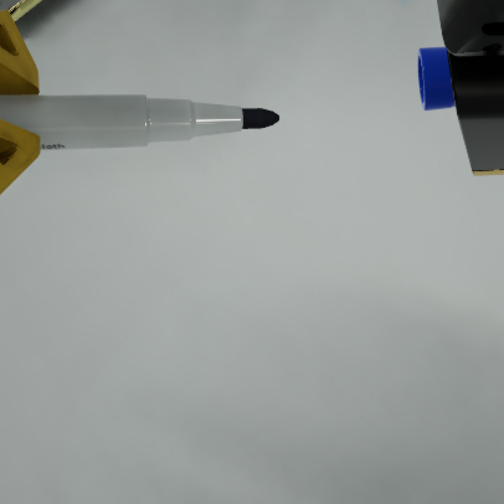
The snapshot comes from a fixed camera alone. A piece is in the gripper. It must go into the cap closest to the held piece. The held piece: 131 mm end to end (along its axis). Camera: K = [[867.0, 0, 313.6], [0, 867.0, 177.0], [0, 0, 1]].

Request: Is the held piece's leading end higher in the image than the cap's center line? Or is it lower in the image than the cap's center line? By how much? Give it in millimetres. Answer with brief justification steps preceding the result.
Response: Leading end at (279, 117), cap at (420, 79)
Gap along the axis ≈ 32.0 mm
Pushed straight in, it lands at (422, 104)
Its miss has a component of 24.6 px toward the bottom of the picture
Scale that way ≈ 4.54 px/mm
Offset = 24.6 / 4.54 = 5.4 mm
So: Lower, 5.4 mm
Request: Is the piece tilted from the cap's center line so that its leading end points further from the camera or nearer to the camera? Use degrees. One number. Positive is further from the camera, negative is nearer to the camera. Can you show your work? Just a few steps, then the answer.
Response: If it were straight, the piece would be seen about 95° from end-on
It's seen about 79° from end-on
Its rear end leans 95 - 79 = 16° nearer to the camera, so its leading end points further from the camera
So: +16
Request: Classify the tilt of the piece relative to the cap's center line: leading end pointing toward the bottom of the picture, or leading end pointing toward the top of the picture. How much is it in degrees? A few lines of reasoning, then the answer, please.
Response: Leading end at (279, 117)
50 mm back along its center line: (45, 122)
If it were straight, that would be at (59, 138)
The difference has a component of 17.5 px toward the top of the picture
At about 4.6 px/mm, that's 17.5 / 4.6 = 3.8 mm
Its rear end leans asin(3.8 / 50) = 4° that way, so its leading end points toward the bottom of the picture
So: Down, 4°
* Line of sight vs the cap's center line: 85°
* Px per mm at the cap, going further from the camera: 0.4
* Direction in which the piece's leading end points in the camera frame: [0.97, -0.04, 0.22]
